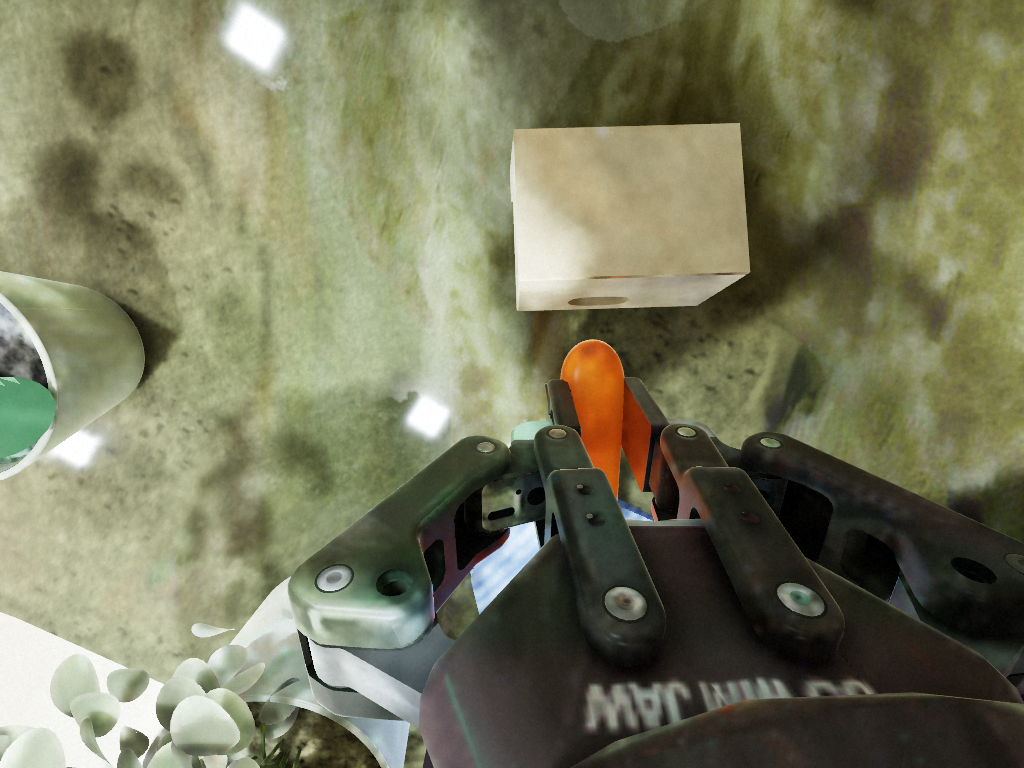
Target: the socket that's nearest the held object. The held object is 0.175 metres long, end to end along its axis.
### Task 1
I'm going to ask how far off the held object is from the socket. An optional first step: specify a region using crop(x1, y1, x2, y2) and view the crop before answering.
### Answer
crop(500, 240, 740, 480)
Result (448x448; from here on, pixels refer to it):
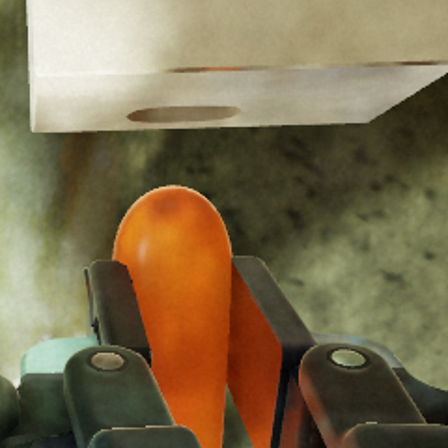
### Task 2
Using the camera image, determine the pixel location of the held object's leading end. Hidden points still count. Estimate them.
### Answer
[170, 185]
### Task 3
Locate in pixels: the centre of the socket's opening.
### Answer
[183, 114]
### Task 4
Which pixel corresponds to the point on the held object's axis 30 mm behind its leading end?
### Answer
[177, 351]
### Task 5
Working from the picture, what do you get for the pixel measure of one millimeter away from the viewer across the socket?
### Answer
1.2
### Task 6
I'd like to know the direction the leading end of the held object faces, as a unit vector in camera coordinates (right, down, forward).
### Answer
[-0.04, -1.00, -0.01]
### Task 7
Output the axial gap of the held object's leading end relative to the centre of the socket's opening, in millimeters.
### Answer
15.9 mm
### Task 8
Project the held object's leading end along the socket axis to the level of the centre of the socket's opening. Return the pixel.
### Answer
[167, 99]
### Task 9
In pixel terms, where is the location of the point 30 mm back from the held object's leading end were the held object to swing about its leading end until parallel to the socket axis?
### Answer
[178, 351]
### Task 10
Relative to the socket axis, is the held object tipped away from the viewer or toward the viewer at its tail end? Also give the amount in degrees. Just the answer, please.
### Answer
away, 5 deg
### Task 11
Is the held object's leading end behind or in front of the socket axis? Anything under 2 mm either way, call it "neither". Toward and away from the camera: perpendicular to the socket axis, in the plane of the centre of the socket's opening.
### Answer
in front
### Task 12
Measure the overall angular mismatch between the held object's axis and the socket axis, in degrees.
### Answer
5 deg
